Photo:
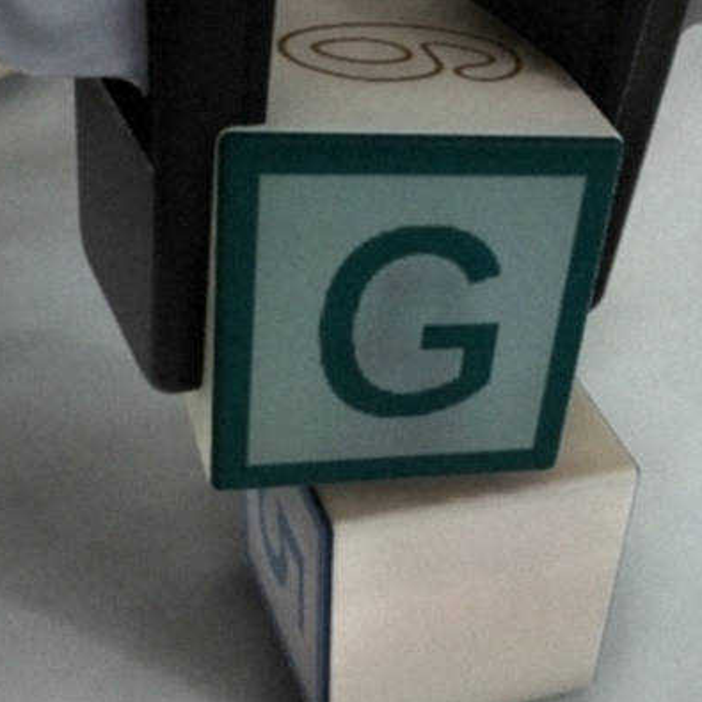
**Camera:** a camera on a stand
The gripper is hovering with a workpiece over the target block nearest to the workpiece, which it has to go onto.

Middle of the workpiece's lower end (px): (348, 386)
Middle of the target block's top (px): (433, 396)
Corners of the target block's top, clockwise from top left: (232, 327), (520, 287), (647, 469), (327, 530)
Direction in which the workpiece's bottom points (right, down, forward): [-0.15, 0.73, 0.66]
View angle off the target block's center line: 53.3°
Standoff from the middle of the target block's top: 0.30 cm
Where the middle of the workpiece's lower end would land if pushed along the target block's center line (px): (347, 413)

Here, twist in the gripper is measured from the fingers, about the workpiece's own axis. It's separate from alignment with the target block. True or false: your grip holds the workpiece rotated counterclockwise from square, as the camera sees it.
False

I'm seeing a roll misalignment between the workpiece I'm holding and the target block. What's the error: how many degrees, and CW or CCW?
4.6° CW

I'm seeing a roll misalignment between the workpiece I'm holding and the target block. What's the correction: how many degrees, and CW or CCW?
4.6° CCW

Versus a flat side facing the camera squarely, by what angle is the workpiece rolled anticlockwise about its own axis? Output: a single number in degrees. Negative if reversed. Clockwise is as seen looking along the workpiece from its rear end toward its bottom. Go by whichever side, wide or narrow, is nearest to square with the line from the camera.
16.5

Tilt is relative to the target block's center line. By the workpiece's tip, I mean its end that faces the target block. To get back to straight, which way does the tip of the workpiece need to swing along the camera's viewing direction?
Away from the camera

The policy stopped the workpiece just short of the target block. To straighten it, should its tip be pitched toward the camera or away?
Its tip should be pitched away from the camera.

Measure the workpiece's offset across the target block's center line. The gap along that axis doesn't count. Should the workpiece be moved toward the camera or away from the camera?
away from the camera

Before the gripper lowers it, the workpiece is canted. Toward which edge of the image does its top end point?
Right

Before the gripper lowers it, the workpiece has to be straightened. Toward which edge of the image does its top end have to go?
Left
